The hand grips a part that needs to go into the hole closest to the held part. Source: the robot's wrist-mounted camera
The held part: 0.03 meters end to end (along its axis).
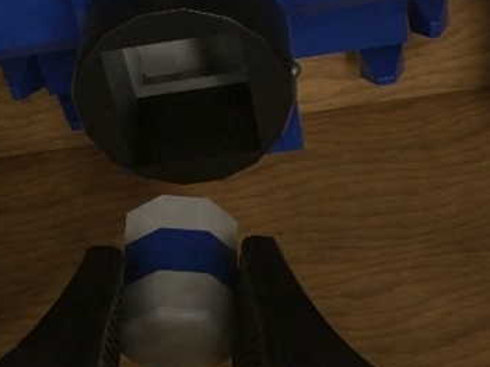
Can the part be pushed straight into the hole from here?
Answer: No. Tilt the part's rear end 9° toward the camera, pivoting on its leading end. Shift the part 16.9 mm toward the camera. Then push it straight in.
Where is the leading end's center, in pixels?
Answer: (180, 223)
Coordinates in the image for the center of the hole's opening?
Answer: (183, 103)
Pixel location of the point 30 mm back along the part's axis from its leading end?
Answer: (177, 350)
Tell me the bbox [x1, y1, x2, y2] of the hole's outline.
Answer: [98, 30, 262, 168]
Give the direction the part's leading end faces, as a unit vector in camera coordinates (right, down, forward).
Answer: [-0.02, -0.77, 0.64]
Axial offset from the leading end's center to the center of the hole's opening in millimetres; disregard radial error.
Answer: 18.3 mm
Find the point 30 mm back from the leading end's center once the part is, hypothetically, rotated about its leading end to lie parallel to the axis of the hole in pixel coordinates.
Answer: (176, 334)
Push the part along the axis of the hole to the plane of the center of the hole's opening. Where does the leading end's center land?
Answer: (182, 166)
